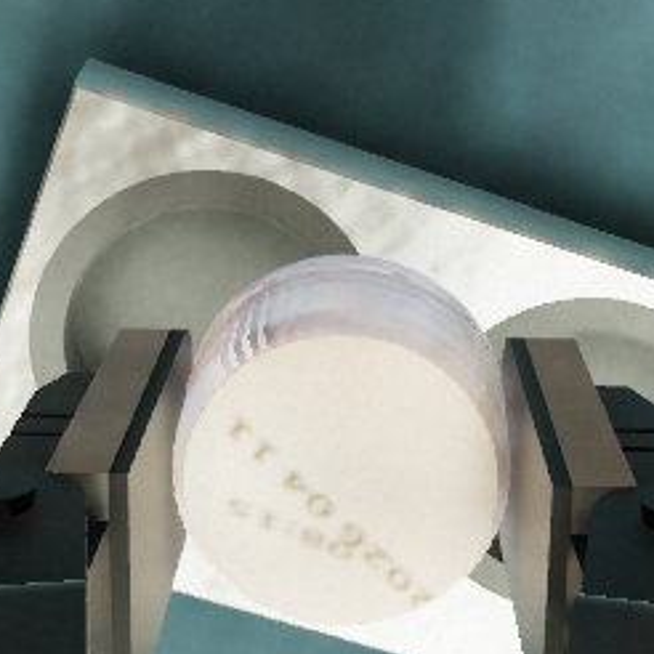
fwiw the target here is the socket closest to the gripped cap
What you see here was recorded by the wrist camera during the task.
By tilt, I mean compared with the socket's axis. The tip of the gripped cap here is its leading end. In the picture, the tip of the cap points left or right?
right
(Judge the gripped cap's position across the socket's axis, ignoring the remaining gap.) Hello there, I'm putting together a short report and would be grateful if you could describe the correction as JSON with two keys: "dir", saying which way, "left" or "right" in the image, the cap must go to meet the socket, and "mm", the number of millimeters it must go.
{"dir": "left", "mm": 15.0}
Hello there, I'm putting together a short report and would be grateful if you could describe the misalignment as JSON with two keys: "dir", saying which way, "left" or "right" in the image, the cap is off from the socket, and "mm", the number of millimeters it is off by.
{"dir": "right", "mm": 15.0}
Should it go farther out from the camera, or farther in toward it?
Farther out from the camera, 0.6 mm.
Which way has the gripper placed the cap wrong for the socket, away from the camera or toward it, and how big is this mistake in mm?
Toward the camera, 0.6 mm.
